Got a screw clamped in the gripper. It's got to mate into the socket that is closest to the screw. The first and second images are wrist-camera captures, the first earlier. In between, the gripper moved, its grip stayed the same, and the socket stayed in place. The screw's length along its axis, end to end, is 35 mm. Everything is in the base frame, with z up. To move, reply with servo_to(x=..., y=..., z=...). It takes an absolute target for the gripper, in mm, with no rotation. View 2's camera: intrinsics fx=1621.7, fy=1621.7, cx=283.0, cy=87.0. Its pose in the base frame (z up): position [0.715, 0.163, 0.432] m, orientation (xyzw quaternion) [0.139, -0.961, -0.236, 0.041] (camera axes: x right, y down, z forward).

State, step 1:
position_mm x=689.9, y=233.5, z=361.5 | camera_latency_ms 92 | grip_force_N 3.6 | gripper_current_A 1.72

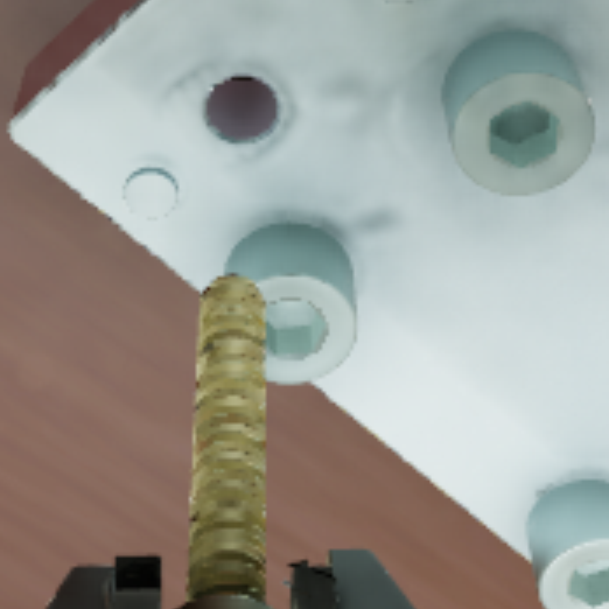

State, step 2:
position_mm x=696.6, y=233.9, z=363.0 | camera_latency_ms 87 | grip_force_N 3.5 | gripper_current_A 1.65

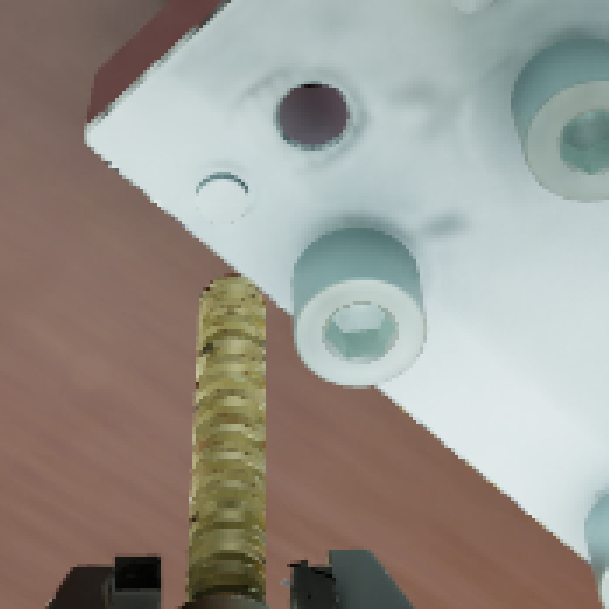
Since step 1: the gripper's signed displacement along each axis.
x=6.7, y=0.4, z=1.5
